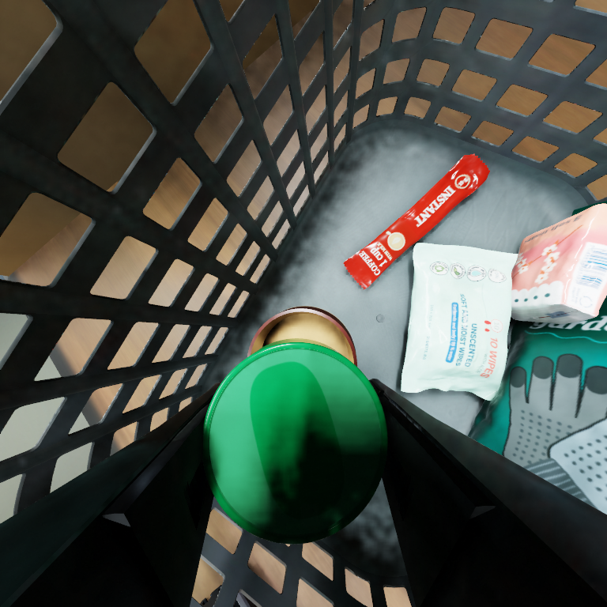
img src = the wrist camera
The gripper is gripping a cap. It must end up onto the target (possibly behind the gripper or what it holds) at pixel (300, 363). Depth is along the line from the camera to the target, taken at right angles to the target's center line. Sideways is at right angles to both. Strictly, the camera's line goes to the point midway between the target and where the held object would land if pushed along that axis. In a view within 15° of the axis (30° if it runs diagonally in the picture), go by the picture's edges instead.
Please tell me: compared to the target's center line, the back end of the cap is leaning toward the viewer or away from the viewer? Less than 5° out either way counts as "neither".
neither
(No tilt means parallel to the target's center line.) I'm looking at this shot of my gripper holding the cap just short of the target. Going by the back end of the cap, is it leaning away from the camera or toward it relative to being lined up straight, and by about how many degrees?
Toward the camera, 3°
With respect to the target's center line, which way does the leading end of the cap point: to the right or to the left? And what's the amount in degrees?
Left, 6°
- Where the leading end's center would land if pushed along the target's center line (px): (299, 402)
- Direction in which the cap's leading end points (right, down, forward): [-0.03, 0.13, 0.99]
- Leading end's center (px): (296, 412)
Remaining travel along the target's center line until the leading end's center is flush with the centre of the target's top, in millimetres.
Unclear when looking along the axis: probably 7 to 18 mm. A look from the side would help.
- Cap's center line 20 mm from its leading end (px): (296, 436)
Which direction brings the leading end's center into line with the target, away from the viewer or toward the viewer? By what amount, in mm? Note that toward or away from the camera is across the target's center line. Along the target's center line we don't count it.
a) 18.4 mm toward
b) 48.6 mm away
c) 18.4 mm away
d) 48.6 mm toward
a
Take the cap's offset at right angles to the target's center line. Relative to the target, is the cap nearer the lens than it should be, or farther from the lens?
Farther
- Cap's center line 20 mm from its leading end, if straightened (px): (289, 437)
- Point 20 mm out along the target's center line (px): (295, 373)
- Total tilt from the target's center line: 7°
